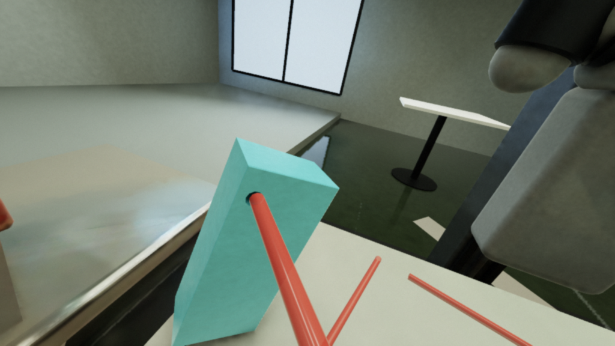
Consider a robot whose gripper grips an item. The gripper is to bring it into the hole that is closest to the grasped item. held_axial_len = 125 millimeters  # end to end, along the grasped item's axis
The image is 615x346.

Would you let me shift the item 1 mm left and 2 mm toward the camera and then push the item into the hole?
No. That move goes the wrong way. Move the item 1 mm left and 2 mm away from the camera. Then slide it straight in.
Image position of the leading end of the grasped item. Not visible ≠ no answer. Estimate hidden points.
(256, 198)
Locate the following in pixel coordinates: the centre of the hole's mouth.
(254, 199)
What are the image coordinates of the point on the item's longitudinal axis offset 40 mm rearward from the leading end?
(298, 306)
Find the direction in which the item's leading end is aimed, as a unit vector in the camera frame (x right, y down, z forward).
[-0.42, -0.51, 0.75]
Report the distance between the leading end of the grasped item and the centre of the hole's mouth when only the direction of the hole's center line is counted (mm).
3 mm
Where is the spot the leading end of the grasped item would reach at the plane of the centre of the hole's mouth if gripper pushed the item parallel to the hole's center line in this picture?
(254, 193)
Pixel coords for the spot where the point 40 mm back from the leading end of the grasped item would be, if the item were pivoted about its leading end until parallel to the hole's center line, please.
(297, 304)
